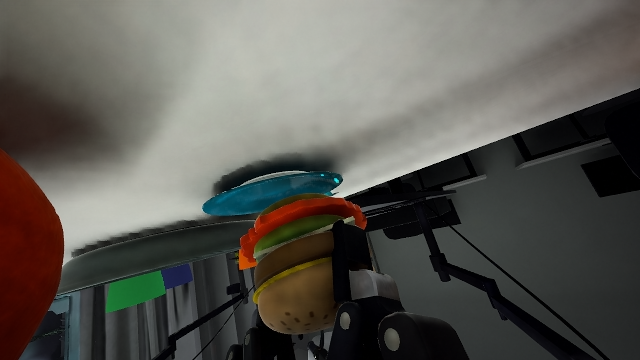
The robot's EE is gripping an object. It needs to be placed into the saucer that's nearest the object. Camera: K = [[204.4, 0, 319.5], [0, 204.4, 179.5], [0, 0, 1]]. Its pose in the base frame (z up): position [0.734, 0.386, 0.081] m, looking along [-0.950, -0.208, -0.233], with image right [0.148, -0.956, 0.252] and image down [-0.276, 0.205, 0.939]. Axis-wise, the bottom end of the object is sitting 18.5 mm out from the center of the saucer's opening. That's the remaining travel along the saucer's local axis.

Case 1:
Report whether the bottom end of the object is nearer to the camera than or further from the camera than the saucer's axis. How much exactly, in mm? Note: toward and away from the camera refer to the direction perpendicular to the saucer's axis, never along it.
Hard to tell from this view: somewhere between 13.0 mm nearer and 3.0 mm further. I'd look again from closer, or from another side.

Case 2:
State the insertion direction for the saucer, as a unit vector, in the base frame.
[0.00, 0.00, -1.00]

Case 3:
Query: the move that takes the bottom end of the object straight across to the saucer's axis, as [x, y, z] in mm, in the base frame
[-5.2, 11.0, 0.0]

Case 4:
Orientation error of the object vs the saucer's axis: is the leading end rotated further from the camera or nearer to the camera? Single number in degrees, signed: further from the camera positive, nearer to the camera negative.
25

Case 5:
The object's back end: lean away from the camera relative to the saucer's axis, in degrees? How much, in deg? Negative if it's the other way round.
-25

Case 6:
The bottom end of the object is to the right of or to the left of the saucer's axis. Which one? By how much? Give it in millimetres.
11.2 mm right

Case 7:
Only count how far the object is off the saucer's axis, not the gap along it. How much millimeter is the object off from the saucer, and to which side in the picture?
11.2 mm to the right

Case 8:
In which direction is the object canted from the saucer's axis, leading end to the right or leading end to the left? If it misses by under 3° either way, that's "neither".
neither
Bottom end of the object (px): [299, 217]
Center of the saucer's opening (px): [278, 197]
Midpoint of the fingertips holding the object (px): [309, 239]
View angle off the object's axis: 60°
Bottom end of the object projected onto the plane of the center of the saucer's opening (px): [293, 192]
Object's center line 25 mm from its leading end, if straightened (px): [307, 253]
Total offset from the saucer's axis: 12.2 mm
